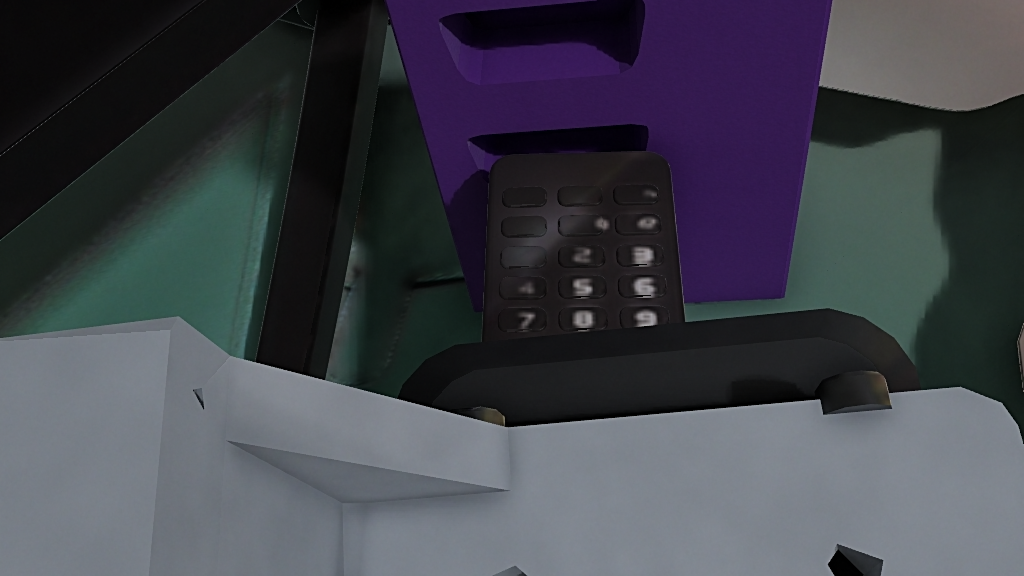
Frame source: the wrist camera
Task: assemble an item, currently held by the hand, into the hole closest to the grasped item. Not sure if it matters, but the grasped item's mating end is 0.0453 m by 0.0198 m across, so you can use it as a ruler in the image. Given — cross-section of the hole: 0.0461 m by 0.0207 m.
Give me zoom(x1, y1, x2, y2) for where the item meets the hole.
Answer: zoom(420, 20, 790, 390)
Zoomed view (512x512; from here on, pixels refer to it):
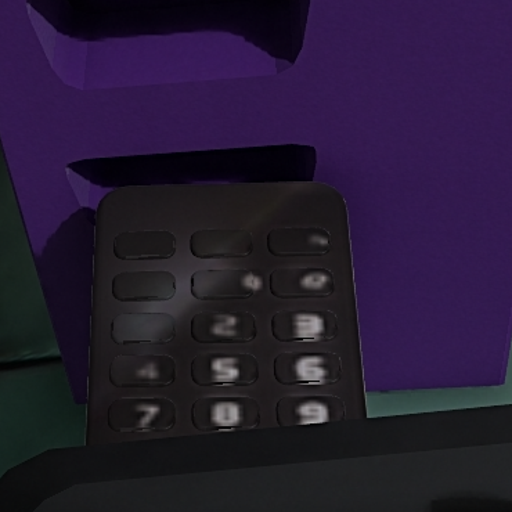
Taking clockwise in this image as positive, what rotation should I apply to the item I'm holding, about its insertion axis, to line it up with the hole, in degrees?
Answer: -5°
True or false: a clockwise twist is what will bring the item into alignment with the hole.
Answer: False
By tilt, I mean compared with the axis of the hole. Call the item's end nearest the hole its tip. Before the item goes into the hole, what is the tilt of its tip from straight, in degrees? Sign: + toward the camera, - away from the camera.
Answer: +4°
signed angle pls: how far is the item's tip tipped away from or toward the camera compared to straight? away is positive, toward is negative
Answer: -4°
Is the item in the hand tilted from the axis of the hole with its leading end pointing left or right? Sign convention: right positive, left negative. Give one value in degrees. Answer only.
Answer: -1
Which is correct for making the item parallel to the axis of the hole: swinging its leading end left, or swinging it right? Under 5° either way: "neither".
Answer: neither
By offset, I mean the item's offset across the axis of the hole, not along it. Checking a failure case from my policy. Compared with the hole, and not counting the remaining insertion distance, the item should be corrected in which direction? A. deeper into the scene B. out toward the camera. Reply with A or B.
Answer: B
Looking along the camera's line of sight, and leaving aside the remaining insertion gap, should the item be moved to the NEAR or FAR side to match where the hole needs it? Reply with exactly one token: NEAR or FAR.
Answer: NEAR
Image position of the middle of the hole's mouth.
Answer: (193, 192)
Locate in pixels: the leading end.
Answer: (219, 212)
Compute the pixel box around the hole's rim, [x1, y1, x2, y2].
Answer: [66, 144, 316, 235]
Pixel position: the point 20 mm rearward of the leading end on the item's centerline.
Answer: (222, 298)
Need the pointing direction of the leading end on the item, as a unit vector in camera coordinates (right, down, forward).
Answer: [0.02, -0.84, 0.55]
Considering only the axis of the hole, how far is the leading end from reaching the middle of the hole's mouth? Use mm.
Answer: 3 mm
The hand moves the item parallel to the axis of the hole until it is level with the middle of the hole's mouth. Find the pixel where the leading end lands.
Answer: (219, 199)
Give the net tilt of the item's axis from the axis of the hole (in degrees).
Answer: 4
